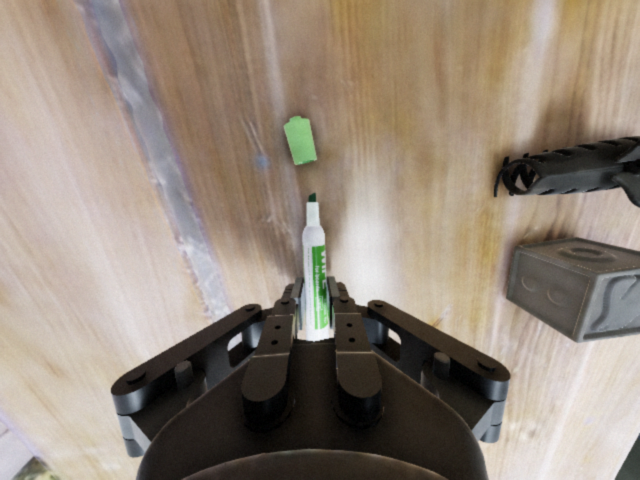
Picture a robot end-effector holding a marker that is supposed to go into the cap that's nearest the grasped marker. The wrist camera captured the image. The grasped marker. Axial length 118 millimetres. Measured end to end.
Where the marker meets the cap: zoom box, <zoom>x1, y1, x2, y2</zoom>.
<zoom>260, 140, 370, 250</zoom>
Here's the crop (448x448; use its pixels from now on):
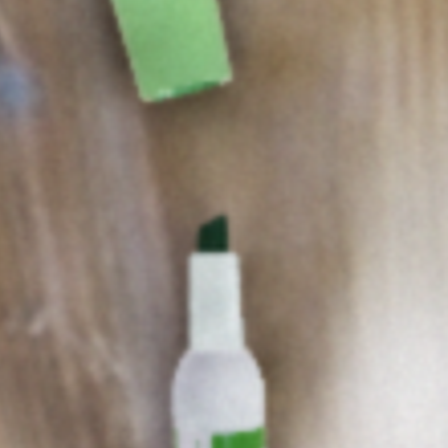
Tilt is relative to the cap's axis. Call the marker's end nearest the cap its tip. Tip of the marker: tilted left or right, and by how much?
Right by 12.3°
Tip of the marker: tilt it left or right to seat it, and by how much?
Left by 12.3°
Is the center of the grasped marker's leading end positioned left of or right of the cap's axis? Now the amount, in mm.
0.1 mm left
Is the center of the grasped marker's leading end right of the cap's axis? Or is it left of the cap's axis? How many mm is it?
0.1 mm left
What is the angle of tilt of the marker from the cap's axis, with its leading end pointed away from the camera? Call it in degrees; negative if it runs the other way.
6.0
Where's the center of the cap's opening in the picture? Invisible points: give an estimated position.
(187, 89)
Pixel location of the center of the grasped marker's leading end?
(217, 213)
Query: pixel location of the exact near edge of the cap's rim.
(186, 85)
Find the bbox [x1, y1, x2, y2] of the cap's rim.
[148, 78, 225, 99]
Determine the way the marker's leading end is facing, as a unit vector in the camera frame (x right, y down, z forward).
[-0.03, -0.98, -0.20]
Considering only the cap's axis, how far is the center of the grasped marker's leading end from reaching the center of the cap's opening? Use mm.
20.6 mm
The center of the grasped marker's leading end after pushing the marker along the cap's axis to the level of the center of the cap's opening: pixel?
(185, 86)
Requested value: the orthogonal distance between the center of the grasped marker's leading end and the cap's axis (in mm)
5.3
